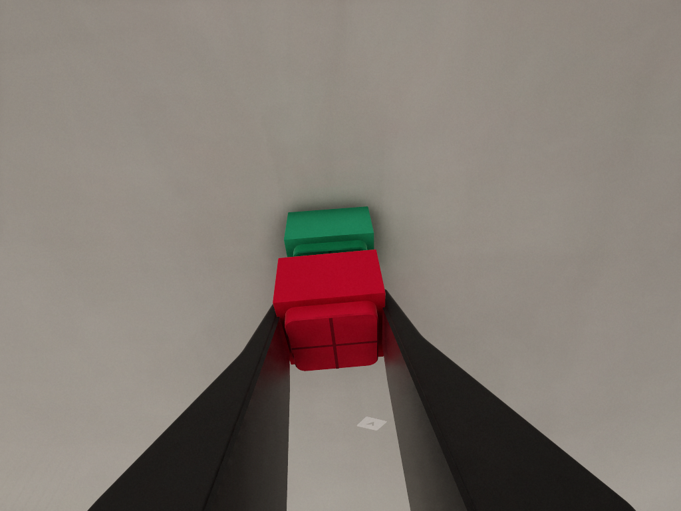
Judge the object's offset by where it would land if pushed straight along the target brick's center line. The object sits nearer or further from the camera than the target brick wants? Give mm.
Nearer, 0.9 mm.
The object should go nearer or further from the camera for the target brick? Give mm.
Further, 0.9 mm.
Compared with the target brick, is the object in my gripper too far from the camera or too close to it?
It's too close to the camera.
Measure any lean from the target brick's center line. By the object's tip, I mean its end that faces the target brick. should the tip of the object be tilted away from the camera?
yes
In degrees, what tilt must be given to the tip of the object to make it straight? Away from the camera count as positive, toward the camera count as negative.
+3.7°
